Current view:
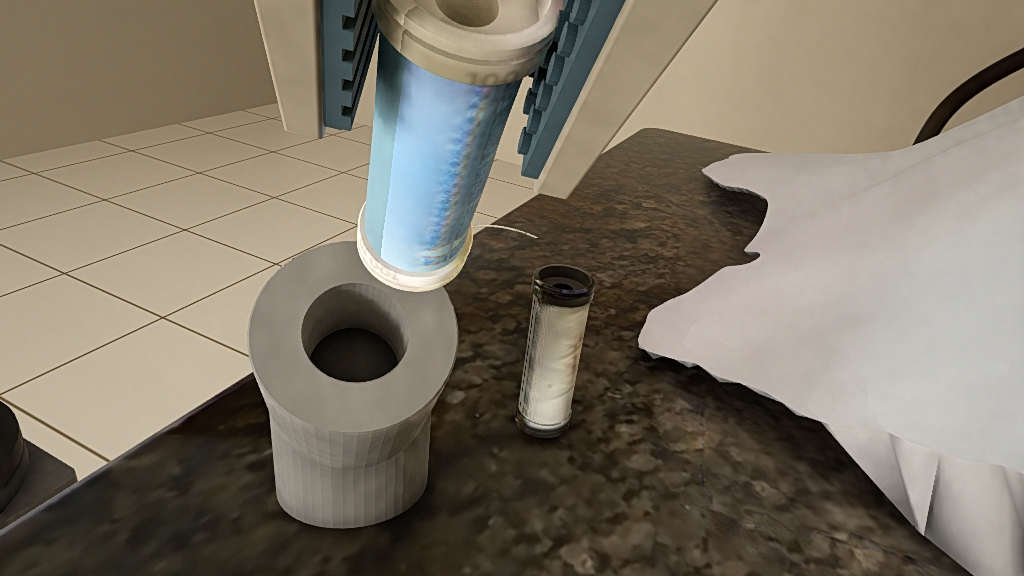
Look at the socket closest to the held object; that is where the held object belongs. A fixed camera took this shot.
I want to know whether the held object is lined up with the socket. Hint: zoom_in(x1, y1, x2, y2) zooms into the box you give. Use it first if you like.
zoom_in(220, 0, 760, 540)
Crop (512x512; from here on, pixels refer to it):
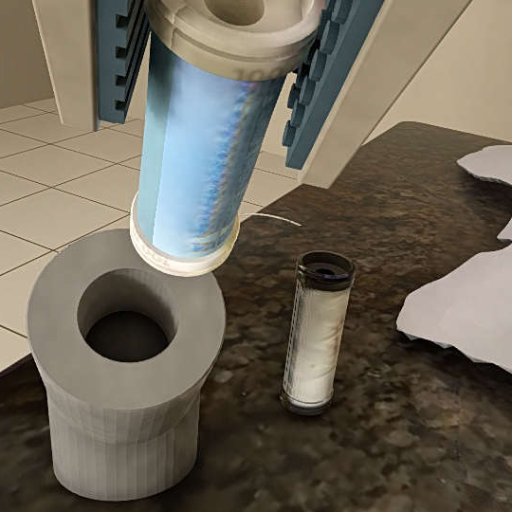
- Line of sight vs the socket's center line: 20°

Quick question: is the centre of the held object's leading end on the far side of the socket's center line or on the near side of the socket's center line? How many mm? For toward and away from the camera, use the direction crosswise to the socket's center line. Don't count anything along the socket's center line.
7.6 mm to the far side

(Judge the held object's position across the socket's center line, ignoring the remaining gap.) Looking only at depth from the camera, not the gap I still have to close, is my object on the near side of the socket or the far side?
It's on the far side.
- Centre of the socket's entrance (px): [129, 313]
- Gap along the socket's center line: 30.8 mm
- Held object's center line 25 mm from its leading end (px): [199, 157]
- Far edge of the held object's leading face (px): [189, 185]

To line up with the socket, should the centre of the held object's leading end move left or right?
Left
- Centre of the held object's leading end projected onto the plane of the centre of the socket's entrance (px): [170, 289]
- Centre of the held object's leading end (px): [183, 230]
